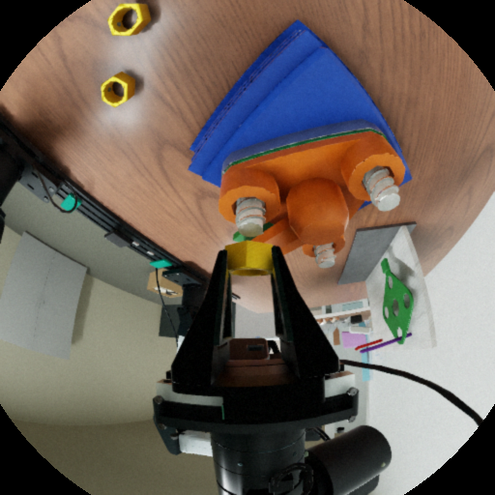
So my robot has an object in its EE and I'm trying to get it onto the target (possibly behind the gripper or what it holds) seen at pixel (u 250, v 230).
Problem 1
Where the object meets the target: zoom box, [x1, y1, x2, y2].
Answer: [200, 190, 300, 290]
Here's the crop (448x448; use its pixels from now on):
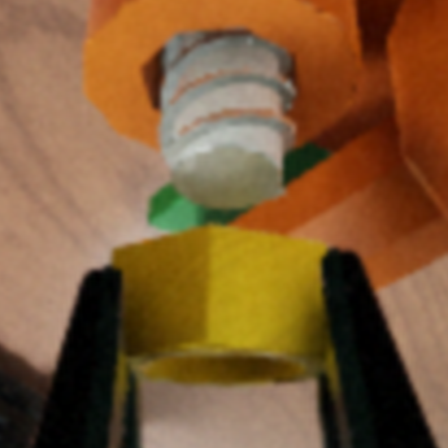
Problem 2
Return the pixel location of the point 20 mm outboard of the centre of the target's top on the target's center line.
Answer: (226, 306)
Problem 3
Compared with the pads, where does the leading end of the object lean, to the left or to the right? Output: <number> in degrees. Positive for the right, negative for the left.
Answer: 3
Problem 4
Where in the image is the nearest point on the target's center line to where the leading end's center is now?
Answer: (226, 233)
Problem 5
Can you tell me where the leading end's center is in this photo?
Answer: (224, 261)
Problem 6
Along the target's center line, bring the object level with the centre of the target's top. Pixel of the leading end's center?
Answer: (224, 210)
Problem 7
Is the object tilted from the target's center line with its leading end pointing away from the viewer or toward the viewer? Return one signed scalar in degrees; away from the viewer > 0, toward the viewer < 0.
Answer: -12
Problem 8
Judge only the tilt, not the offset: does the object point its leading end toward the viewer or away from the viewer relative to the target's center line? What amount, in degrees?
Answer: 12 degrees toward
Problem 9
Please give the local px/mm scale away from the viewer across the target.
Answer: 3.9
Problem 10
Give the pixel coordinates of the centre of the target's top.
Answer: (226, 180)
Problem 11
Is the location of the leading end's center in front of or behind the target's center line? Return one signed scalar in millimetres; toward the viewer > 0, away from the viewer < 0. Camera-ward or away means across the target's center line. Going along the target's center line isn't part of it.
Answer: -7.9
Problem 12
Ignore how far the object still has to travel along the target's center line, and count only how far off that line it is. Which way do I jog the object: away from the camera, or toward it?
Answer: toward
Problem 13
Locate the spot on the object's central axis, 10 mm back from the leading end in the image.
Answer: (223, 329)
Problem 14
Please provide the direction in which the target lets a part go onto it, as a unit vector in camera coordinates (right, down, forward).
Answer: [0.01, -0.87, 0.49]
